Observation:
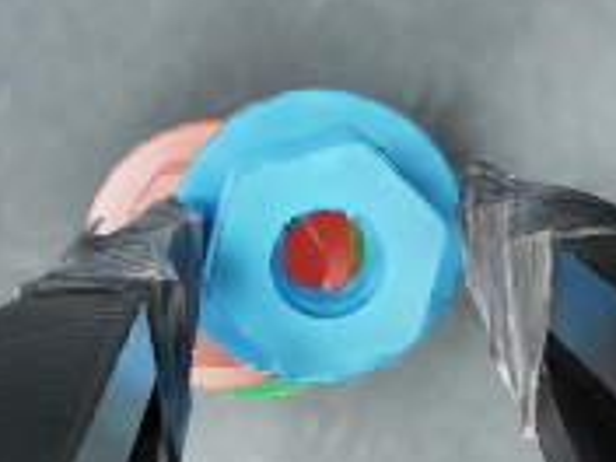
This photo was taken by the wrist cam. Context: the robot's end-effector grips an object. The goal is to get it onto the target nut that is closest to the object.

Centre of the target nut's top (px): [217, 271]
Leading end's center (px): [317, 235]
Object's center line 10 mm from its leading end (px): [325, 256]
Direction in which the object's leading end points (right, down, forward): [-0.01, -0.16, 0.99]
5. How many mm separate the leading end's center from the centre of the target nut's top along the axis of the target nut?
Unclear from nearly end-on: about 1 to 18 mm. A side view would help.
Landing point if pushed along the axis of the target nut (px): [314, 230]
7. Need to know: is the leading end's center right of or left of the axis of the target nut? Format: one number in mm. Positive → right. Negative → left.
+12
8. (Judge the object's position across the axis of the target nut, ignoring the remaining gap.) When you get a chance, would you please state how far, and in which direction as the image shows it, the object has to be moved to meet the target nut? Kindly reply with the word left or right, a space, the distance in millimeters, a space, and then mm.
left 12 mm
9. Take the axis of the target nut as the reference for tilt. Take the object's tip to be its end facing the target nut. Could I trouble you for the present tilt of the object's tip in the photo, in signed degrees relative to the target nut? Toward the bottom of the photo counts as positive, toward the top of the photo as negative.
-4°
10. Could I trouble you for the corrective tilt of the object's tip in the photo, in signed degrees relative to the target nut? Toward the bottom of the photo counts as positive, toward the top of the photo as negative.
+4°
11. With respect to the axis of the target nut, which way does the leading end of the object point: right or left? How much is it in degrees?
Left, 2°
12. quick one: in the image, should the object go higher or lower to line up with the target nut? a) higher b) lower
b
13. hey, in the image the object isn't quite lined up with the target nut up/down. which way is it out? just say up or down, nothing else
up
